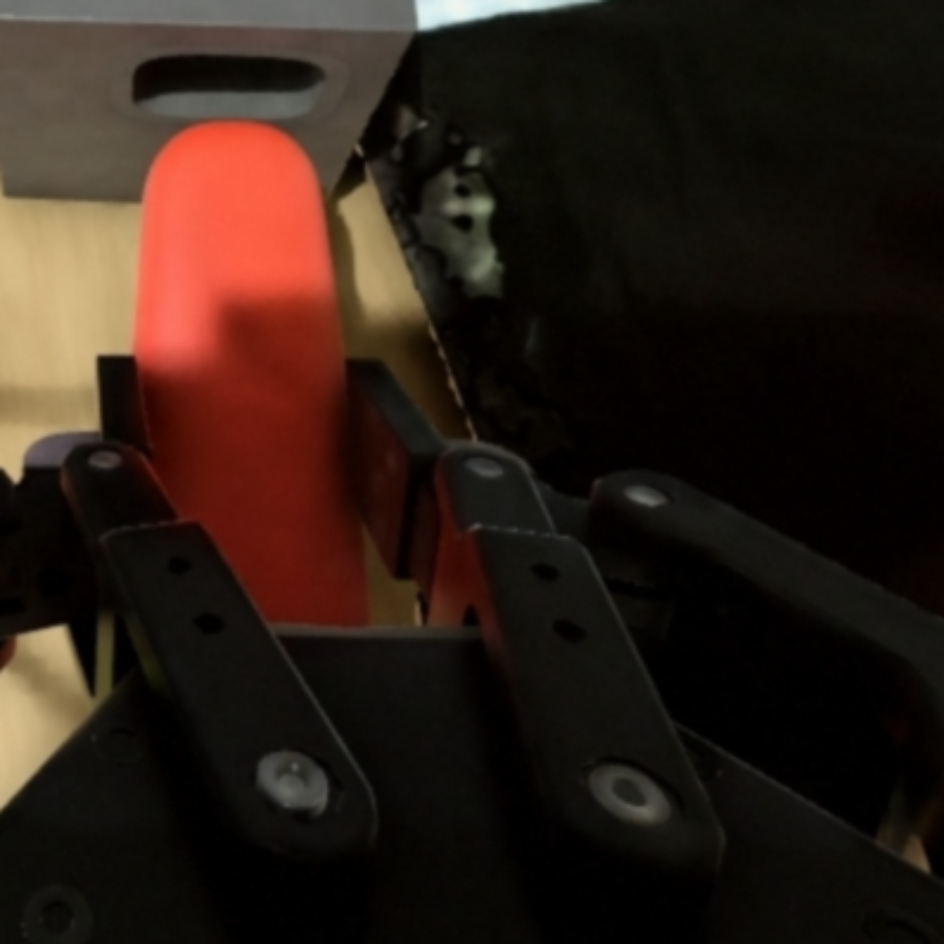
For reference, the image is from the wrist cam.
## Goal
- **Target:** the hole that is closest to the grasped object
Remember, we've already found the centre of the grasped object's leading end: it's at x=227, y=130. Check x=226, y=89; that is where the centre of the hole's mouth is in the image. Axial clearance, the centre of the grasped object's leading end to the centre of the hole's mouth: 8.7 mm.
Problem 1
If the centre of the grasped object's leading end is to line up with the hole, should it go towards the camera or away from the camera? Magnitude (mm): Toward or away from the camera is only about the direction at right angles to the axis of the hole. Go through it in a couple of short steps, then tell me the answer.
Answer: Leading end at x=227, y=130, hole at x=226, y=89
Gap along the axis ≈ 8.7 mm
Pushed straight in, it lands at x=227, y=93
Its miss has a component of 4.8 px away from the camera
Scale that way ≈ 2.74 px/mm
Offset = 4.8 / 2.74 = 1.8 mm
Answer: 1.8 mm towards
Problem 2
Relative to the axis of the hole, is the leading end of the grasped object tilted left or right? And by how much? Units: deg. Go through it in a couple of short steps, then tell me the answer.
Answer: Leading end at x=227, y=130
50 mm back along its center line: x=235, y=378
If it were straight, that would be at x=229, y=370
The difference has a component of 6.0 px right
At about 5.53 px/mm, that's 6.0 / 5.53 = 1.1 mm
Its tail end leans asin(1.1 / 50) = 1° that way, so its leading end points left
Answer: 1° left
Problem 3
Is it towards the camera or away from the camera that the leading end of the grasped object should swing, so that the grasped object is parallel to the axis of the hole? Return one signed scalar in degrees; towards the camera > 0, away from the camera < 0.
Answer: -8
